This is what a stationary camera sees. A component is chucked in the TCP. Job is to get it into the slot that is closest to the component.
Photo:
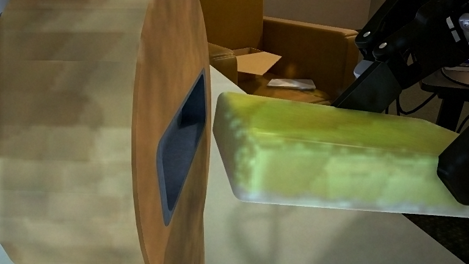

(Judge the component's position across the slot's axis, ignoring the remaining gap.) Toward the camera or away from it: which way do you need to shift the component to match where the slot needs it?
Toward

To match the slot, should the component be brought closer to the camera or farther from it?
Closer

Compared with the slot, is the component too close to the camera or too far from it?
Too far

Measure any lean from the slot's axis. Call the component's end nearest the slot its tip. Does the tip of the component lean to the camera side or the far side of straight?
It leans to the camera side, by 16.6°.

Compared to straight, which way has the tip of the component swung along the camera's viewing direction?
Toward the camera

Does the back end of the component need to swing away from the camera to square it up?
No

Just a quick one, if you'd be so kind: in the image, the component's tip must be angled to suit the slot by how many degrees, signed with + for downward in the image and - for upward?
+4.9°

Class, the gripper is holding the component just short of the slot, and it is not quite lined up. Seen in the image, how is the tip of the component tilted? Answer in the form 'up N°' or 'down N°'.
up 4.9°

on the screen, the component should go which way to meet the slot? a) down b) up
b

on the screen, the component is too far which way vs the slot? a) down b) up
a

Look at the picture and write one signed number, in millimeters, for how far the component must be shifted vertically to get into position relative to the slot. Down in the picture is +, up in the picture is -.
-1.5 mm
